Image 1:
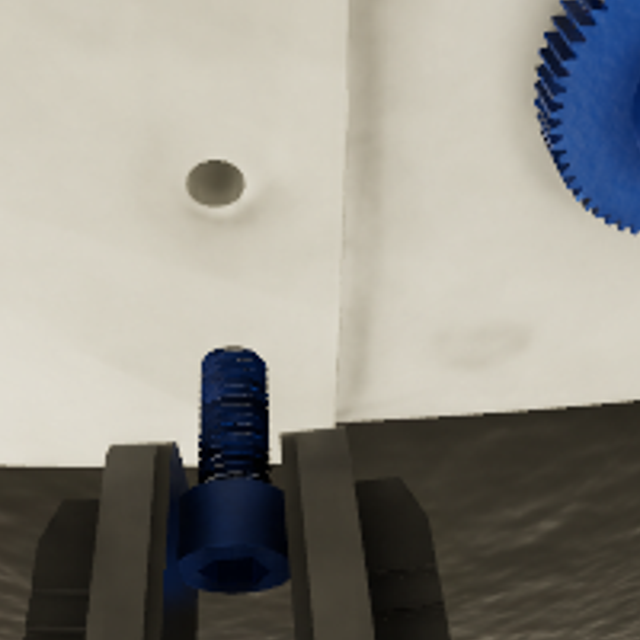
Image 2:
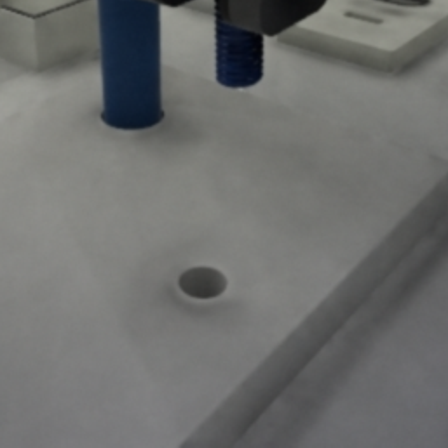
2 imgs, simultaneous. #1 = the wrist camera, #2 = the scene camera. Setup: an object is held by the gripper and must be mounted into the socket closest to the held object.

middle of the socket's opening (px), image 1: [215, 184]
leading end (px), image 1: [233, 365]
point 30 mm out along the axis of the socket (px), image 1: [211, 321]
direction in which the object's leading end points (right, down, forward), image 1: [0.00, -0.68, 0.73]
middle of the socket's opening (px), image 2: [203, 281]
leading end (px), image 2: [239, 78]
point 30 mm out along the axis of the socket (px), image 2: [205, 145]
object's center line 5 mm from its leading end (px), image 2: [239, 50]
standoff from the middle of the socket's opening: 42.0 mm
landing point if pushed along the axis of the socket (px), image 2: [231, 275]
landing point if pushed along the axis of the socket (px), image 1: [234, 159]
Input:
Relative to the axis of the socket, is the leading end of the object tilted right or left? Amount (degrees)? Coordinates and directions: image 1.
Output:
left, 0.4°
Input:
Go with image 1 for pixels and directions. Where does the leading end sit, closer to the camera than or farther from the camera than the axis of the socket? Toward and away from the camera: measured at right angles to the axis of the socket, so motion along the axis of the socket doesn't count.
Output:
closer
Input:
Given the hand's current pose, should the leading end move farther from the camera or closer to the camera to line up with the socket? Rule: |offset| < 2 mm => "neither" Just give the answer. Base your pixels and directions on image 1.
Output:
farther
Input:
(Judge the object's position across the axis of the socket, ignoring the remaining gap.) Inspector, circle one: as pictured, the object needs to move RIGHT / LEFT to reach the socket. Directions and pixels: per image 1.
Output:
Left
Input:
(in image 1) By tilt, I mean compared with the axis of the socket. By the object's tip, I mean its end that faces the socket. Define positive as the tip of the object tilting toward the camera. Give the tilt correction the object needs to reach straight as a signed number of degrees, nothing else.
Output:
-3.8
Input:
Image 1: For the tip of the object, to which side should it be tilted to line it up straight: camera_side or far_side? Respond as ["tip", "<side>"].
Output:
["tip", "far_side"]
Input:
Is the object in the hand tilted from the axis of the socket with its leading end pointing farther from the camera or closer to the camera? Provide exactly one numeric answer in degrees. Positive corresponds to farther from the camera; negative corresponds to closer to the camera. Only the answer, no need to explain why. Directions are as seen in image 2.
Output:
3.1
